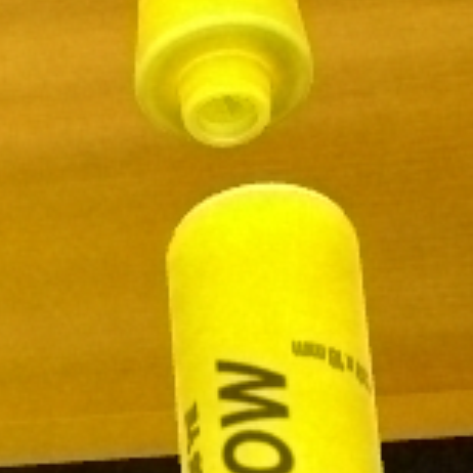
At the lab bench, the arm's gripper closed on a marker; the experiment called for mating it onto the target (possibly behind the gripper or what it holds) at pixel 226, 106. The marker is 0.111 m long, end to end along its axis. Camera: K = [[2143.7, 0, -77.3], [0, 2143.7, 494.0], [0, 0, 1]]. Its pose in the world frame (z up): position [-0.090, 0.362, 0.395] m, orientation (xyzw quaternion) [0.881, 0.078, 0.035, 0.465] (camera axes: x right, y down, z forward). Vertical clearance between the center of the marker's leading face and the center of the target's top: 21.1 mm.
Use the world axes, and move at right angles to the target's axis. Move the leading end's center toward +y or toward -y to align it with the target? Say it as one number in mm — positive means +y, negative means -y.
-3
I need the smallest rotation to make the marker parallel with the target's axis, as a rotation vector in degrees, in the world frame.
[0, 1, 0]
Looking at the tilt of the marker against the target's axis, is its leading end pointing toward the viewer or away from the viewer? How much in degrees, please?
0°
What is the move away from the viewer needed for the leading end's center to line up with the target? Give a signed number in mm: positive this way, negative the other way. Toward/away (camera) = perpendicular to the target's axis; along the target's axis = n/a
3
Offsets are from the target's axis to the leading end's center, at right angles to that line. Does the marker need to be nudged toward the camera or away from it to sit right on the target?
Away from it
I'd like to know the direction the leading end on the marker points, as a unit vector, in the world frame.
[0.01, 0.00, -1.00]
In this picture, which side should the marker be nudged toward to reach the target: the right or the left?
It should be nudged toward the left.
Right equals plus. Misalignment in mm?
2 mm
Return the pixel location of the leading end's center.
x=260, y=242
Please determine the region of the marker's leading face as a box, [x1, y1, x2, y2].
[166, 177, 355, 302]
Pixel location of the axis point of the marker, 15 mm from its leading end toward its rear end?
x=271, y=364
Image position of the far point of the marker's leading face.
x=266, y=301
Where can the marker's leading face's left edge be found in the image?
x=166, y=252
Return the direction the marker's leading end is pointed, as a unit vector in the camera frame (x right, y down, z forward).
[0.02, -0.83, 0.56]
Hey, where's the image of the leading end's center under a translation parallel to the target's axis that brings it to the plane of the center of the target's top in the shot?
x=244, y=85
